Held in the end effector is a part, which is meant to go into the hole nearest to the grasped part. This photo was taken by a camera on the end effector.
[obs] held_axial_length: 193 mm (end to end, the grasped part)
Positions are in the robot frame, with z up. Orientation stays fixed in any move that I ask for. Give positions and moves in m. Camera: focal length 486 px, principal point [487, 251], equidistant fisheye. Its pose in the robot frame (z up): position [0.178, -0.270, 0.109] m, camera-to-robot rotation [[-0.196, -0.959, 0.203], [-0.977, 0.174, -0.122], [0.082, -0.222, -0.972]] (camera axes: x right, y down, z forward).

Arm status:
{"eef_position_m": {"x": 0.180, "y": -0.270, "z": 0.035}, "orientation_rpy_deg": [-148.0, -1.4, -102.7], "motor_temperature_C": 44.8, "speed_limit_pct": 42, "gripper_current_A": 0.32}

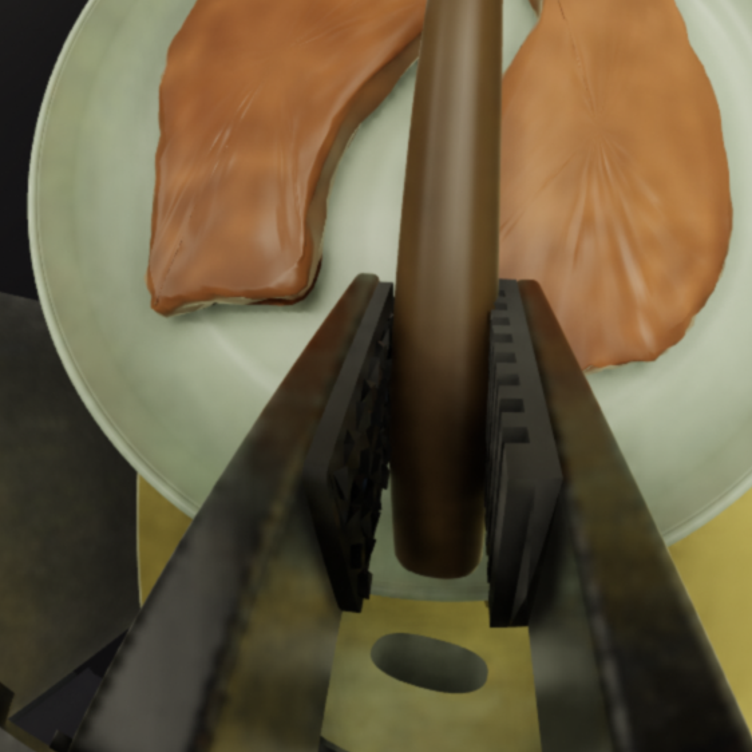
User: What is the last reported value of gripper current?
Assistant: 0.32 A
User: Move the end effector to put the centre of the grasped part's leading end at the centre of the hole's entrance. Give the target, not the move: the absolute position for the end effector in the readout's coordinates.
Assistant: {"x": 0.164, "y": -0.265, "z": 0.038}
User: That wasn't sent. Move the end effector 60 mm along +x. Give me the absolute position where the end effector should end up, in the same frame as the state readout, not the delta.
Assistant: {"x": 0.240, "y": -0.270, "z": 0.035}
